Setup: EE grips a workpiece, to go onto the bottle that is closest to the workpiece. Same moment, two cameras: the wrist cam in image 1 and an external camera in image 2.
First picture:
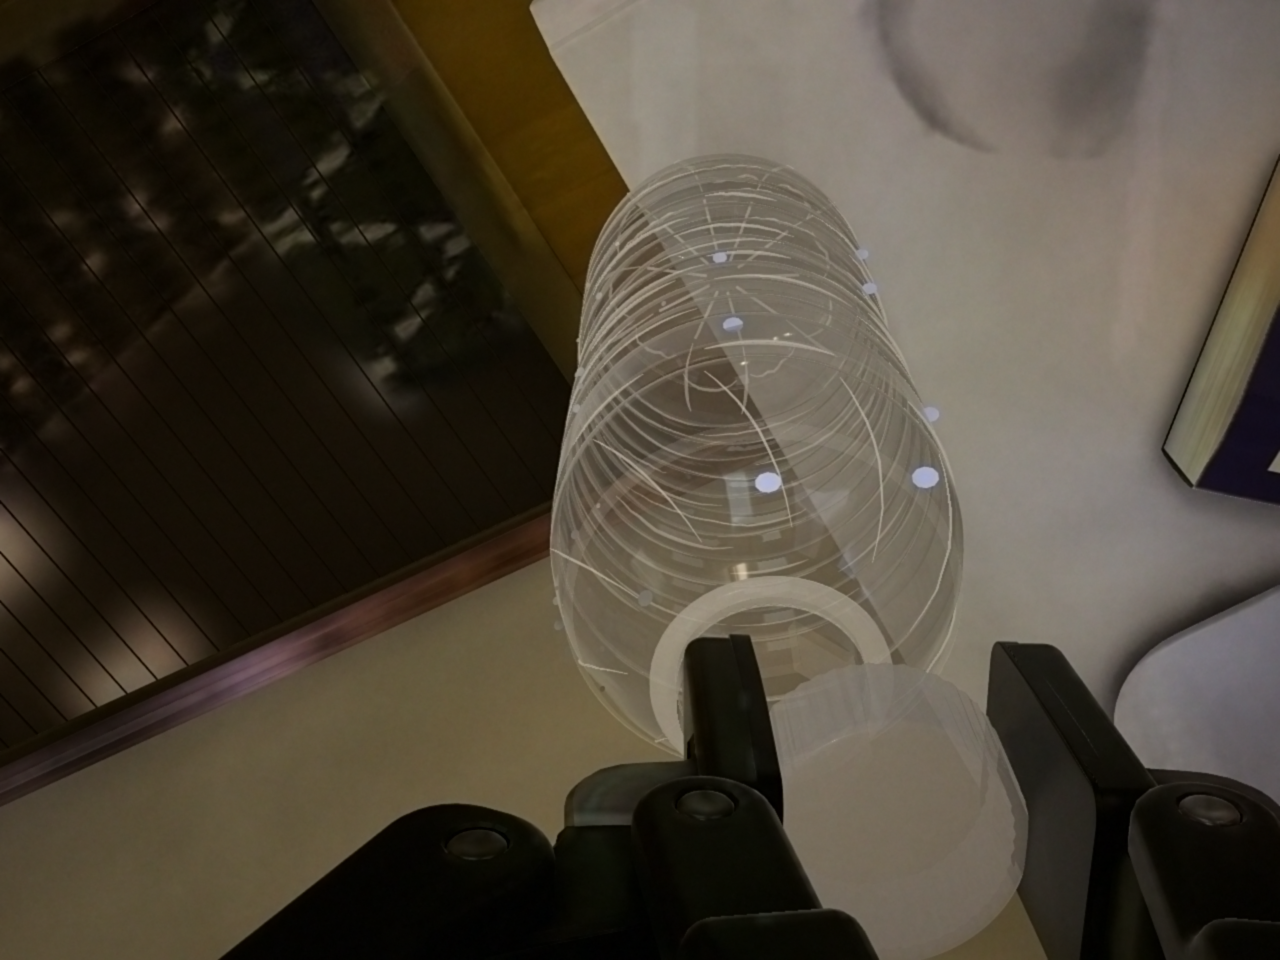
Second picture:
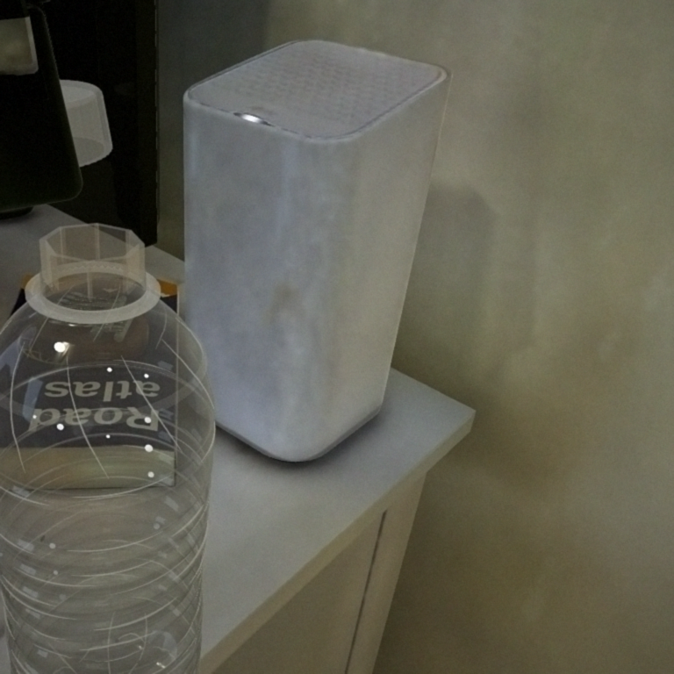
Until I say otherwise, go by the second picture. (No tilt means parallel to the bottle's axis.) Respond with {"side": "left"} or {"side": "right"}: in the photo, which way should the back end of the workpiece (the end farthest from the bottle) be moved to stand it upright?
{"side": "right"}
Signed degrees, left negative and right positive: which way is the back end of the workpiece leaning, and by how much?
-8°
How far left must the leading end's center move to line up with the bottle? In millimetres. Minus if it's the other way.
-8.9
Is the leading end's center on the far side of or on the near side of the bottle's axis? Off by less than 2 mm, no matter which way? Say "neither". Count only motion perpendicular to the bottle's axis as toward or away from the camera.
far side
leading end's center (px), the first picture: (871, 782)
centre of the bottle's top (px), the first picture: (778, 743)
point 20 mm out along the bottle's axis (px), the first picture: (790, 849)
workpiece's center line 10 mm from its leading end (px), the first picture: (885, 831)
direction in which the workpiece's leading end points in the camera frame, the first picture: [0.00, -0.31, 0.95]
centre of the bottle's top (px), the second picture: (92, 241)
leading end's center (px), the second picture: (47, 152)
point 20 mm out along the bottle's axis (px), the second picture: (89, 160)
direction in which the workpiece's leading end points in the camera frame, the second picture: [-0.01, 0.84, 0.54]
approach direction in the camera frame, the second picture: [-0.14, 0.86, 0.50]
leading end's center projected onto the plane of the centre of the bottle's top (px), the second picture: (53, 228)
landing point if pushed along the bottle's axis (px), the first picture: (852, 686)
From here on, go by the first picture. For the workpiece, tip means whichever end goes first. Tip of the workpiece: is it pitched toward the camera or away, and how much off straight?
Away, 7°
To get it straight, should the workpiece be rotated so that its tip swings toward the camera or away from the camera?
Toward the camera
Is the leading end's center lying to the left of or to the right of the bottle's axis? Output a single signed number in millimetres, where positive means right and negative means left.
10.0
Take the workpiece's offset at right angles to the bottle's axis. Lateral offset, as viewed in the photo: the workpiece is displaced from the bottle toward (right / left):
Right
